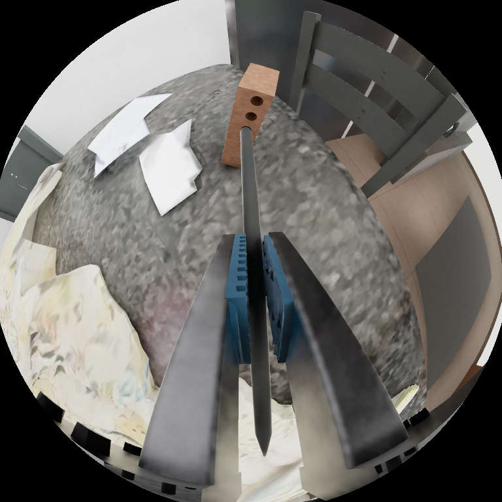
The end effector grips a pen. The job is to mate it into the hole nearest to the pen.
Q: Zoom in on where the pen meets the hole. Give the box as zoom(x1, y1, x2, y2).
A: zoom(190, 60, 290, 160)
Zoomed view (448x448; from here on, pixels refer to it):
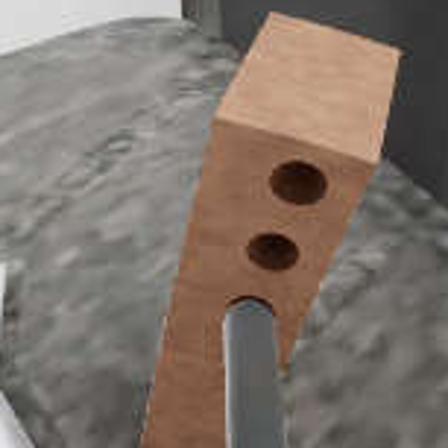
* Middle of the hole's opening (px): (272, 252)
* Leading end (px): (248, 315)
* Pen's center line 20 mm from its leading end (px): (254, 392)
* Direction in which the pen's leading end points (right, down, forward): [-0.05, -0.95, 0.31]
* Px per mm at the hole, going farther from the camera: 4.3
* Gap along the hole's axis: 20 mm
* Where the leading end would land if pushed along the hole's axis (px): (271, 242)
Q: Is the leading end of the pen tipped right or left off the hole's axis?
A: Left
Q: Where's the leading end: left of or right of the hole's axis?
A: Left
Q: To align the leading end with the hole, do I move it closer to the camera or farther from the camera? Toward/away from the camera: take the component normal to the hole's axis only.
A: Farther
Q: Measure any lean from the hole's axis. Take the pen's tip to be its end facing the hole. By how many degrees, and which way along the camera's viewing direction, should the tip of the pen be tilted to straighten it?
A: 12° toward the camera
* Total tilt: 16 deg
